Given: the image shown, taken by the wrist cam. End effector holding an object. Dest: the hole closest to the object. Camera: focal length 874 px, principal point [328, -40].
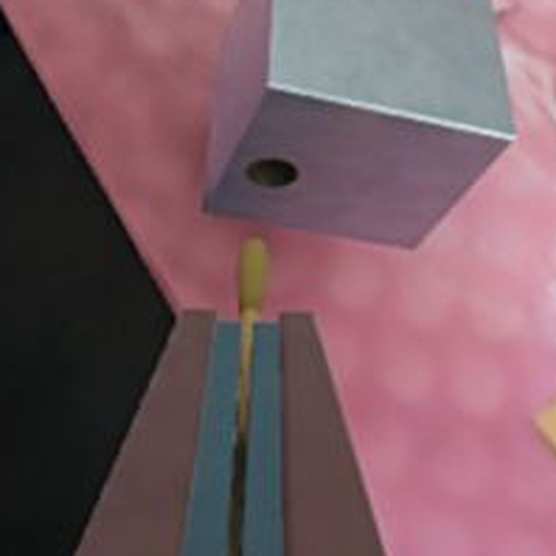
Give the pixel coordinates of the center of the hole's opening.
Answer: [272, 173]

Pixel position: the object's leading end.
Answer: [254, 242]

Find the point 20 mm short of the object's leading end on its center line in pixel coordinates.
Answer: [247, 357]

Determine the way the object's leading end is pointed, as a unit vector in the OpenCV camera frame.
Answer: [-0.02, -0.48, 0.88]

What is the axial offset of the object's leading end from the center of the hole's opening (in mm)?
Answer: 15.7

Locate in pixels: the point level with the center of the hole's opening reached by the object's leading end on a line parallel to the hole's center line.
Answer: [260, 153]

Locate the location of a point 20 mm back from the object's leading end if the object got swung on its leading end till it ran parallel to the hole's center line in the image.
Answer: [246, 378]

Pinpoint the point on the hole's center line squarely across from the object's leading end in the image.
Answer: [268, 260]

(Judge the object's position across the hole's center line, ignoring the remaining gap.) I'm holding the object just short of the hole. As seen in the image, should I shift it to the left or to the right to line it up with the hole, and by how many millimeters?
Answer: To the right, 2.2 mm

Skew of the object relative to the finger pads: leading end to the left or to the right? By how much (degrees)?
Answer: 0°

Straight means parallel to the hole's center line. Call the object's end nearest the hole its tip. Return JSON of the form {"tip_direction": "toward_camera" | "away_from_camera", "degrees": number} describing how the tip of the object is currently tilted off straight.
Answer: {"tip_direction": "away_from_camera", "degrees": 16}

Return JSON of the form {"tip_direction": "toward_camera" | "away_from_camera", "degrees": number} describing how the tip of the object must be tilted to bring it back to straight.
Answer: {"tip_direction": "toward_camera", "degrees": 16}

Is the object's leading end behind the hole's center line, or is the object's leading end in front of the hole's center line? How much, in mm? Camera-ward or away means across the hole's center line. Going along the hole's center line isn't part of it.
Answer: 5.7 mm in front

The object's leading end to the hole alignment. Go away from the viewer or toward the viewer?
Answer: away

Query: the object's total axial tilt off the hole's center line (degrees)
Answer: 16
